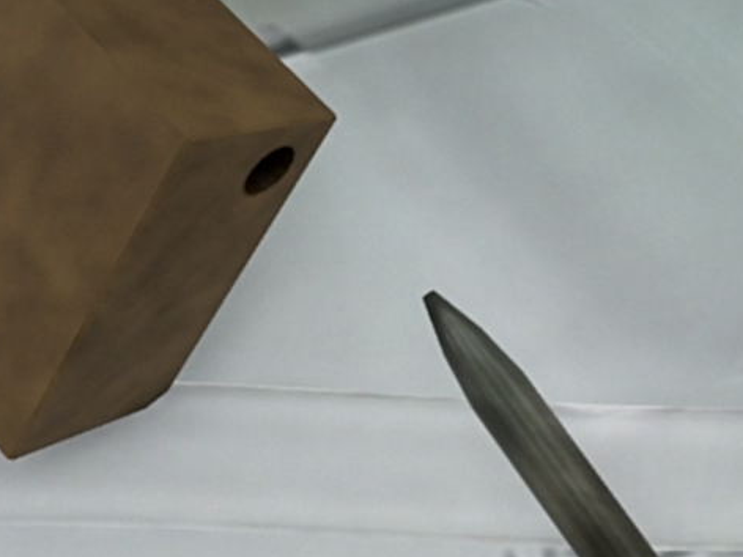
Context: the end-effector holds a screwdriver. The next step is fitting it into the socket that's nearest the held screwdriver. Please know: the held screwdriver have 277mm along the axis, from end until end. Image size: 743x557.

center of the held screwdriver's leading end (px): [427, 293]
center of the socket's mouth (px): [269, 170]
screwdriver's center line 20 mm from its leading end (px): [542, 456]
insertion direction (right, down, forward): [-0.68, -0.67, 0.29]
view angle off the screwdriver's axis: 78 degrees
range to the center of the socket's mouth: 14.8 cm
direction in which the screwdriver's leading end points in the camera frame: [-0.57, -0.79, 0.23]
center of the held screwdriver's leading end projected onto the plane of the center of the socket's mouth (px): [275, 138]
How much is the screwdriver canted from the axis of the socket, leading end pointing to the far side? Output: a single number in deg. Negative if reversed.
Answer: -4
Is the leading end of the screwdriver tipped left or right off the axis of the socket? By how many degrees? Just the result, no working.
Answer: right, 9 degrees
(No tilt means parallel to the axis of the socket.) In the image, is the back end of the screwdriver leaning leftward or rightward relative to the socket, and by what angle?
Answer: Leftward, 9°
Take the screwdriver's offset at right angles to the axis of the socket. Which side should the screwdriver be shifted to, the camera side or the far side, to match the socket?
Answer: The far side, 4.9 mm.
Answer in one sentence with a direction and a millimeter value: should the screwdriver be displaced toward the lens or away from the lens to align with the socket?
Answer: It should be displaced 4.9 mm away from the lens.
